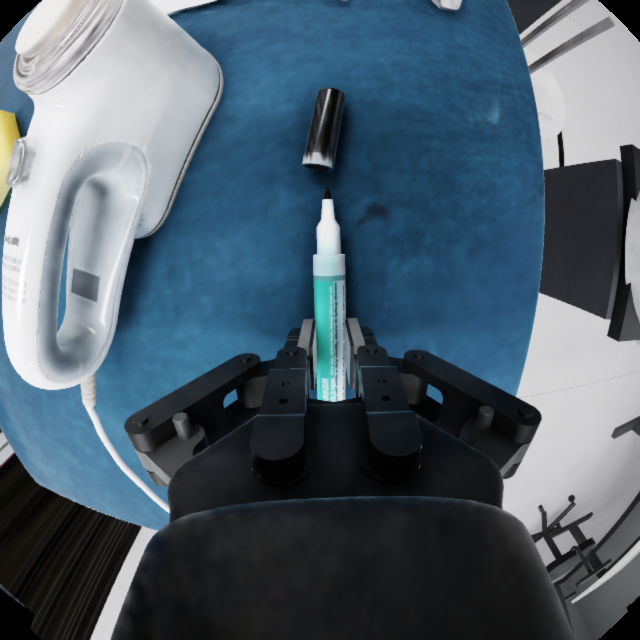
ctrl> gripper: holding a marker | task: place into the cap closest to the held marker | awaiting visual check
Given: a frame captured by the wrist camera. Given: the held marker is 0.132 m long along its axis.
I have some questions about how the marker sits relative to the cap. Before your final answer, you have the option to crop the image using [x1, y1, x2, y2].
[290, 150, 390, 250]
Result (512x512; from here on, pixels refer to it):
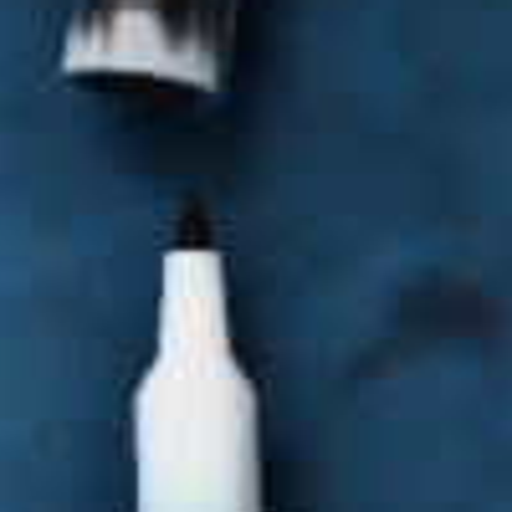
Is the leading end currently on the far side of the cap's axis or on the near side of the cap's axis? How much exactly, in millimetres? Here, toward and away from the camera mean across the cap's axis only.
Unclear from this view: probably between 5 mm to the near side and 6 mm to the far side. A closer look or another angle would help.
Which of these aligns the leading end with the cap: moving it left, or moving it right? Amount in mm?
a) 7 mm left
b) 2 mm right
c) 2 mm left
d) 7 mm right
a
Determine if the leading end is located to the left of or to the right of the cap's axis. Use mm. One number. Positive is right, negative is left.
7
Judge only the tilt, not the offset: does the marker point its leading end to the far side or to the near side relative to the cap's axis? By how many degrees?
Far side, 3 degrees
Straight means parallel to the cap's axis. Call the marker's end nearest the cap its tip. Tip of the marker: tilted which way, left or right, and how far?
11° to the left
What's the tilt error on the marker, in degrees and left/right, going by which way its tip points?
11° left
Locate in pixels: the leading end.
[190, 196]
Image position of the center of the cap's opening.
[141, 90]
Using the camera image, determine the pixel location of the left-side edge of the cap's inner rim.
[79, 81]
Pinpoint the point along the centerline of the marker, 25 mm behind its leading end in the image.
[197, 444]
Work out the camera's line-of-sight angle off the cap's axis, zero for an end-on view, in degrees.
78 degrees
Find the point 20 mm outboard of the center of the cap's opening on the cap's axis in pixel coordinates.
[108, 282]
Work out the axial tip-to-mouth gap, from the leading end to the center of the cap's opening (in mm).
10 mm
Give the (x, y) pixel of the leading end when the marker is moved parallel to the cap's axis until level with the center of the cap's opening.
[207, 100]
